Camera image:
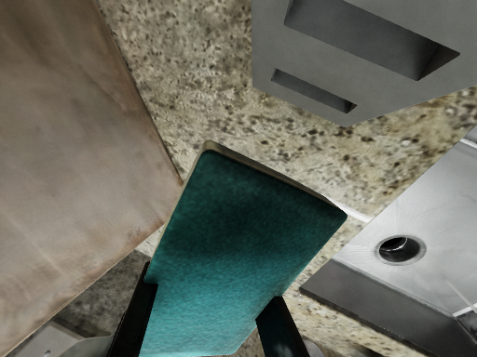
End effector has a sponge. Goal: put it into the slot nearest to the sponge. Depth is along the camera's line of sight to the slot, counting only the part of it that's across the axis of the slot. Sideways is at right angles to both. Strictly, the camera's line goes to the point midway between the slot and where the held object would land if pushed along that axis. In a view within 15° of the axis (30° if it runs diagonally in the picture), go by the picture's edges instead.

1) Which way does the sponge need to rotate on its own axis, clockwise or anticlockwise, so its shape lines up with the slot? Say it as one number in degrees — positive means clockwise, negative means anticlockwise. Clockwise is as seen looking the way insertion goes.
-21

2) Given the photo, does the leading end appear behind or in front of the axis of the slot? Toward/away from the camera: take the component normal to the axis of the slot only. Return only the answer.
In front

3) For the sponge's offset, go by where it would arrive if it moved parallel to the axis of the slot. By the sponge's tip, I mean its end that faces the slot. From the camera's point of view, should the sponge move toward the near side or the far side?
Toward the far side.

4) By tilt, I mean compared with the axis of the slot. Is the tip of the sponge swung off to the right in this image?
Yes.

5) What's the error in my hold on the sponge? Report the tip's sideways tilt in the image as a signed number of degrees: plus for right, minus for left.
5°

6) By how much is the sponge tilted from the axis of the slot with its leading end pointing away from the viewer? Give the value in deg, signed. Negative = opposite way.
-5

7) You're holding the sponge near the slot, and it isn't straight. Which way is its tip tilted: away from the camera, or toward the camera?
toward

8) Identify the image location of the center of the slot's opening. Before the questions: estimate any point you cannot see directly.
[363, 37]

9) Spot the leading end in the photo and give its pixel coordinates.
[286, 178]

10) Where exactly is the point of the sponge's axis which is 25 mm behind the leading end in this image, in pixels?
[256, 223]

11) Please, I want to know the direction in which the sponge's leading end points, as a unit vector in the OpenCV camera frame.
[0.46, -0.84, -0.28]

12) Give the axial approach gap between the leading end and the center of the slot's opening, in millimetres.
72

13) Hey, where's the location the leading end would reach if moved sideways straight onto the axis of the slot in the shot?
[288, 178]

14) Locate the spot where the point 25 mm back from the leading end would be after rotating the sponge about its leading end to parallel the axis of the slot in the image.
[260, 228]
